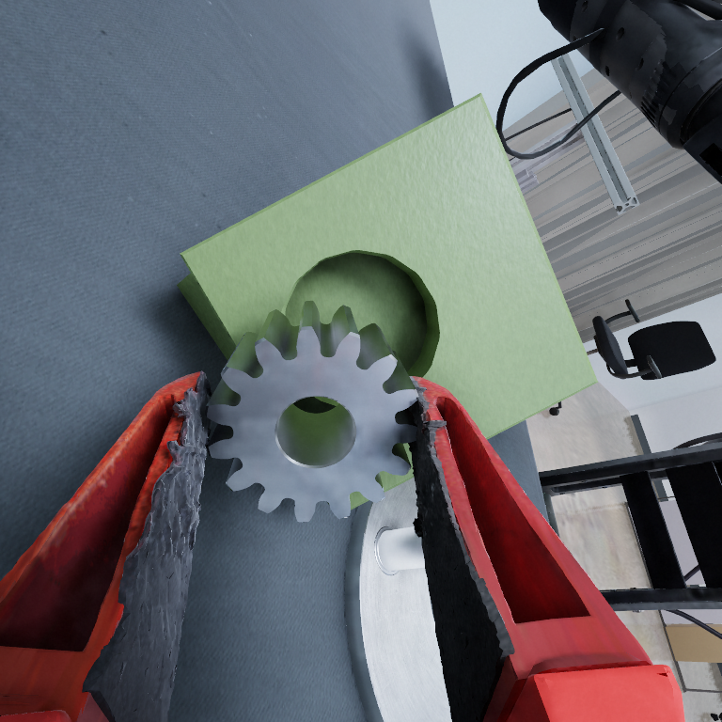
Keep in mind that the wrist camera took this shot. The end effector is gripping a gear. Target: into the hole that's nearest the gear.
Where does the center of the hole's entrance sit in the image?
(360,333)
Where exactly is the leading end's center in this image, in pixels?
(316,384)
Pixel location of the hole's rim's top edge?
(360,249)
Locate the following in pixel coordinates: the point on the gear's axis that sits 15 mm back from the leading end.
(316,410)
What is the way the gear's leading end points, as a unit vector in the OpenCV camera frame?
[-0.09, -0.32, 0.94]
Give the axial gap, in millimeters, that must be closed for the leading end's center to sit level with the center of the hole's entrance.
Unclear from nearly end-on: roughly 10 to 23 mm. A look from the side would help.
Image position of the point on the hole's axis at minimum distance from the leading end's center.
(364,339)
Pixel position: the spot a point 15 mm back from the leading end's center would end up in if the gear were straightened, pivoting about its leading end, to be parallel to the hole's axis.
(315,402)
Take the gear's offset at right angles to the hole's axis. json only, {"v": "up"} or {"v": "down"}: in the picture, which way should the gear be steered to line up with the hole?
{"v": "up"}
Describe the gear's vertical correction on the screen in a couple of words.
Move it up
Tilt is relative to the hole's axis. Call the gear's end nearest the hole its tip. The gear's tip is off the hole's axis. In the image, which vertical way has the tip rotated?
Up
